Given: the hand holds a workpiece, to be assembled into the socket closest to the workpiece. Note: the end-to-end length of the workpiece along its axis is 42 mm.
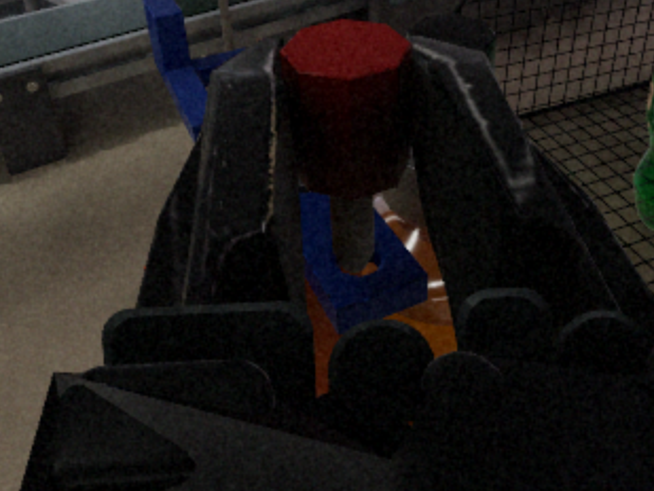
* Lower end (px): (354,264)
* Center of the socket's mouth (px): (358,255)
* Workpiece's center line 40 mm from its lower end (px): (346,58)
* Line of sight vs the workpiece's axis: 44°
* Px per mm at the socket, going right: 5.4

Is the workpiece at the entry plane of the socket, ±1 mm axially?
No
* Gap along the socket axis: 5.1 mm
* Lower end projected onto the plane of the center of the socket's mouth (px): (354,286)

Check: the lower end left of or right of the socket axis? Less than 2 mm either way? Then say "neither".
neither

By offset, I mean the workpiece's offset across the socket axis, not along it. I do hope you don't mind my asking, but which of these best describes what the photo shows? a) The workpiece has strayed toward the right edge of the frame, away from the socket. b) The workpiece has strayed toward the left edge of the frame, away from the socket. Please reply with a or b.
b

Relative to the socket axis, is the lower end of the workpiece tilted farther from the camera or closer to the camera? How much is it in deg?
Farther, 1°

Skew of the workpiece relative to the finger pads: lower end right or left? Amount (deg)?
Right, 1°

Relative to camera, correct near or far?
Far

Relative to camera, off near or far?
Near
